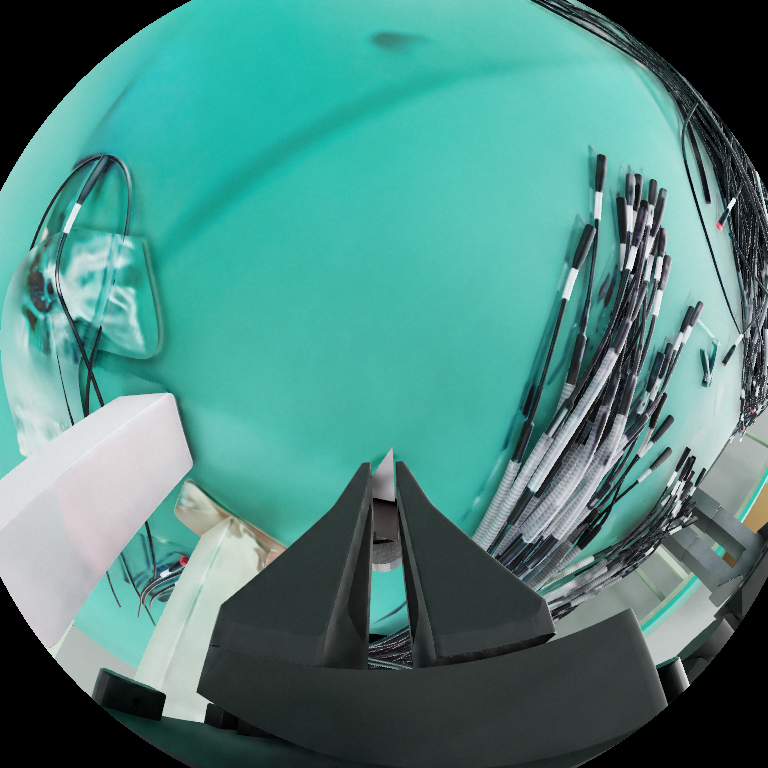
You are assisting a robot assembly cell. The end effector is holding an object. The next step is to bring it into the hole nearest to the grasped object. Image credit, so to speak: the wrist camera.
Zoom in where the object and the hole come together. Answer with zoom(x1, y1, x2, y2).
zoom(330, 470, 430, 570)
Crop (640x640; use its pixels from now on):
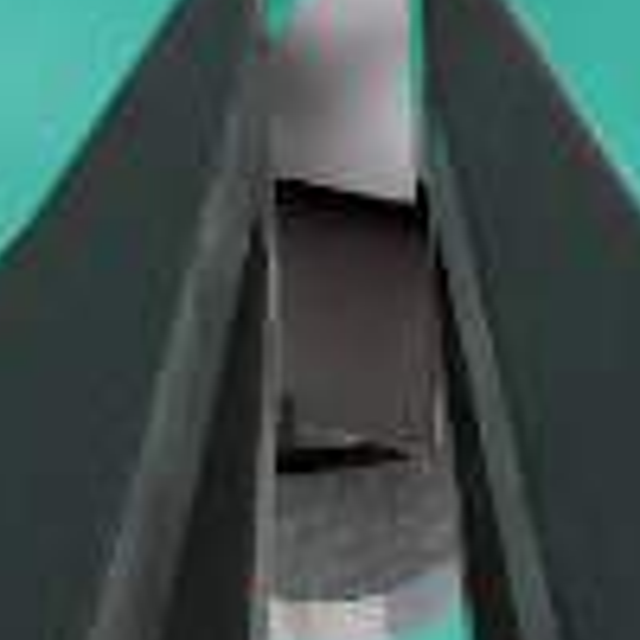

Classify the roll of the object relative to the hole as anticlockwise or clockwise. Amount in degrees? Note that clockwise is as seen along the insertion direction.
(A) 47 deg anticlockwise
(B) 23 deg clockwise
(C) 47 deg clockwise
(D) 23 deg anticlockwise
B

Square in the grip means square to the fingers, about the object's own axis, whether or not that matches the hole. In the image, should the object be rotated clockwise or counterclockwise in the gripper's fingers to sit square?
counterclockwise

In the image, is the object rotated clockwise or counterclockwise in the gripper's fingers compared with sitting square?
clockwise

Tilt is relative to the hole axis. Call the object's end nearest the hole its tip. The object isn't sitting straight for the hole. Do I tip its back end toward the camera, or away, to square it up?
Toward

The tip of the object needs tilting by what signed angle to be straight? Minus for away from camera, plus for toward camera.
-5°

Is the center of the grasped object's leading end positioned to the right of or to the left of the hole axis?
Right

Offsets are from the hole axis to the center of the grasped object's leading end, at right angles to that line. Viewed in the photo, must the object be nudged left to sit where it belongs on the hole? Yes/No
Yes

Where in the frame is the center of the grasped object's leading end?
[373, 423]

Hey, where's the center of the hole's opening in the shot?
[322, 429]

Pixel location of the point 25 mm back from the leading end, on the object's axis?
[358, 255]

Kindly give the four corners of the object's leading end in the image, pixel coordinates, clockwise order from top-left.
[312, 385], [450, 415], [436, 462], [296, 430]

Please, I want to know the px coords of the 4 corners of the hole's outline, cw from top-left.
[227, 398], [406, 376], [419, 458], [236, 481]

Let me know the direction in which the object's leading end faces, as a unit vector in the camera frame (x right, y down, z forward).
[0.05, 0.81, 0.58]

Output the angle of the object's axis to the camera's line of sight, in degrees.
25

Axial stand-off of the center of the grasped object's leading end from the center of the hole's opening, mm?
1 mm

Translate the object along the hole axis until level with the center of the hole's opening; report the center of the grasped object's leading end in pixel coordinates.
[373, 427]

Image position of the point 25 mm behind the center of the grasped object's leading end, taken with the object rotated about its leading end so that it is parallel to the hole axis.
[360, 285]

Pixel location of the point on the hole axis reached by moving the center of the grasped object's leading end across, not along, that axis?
[321, 425]
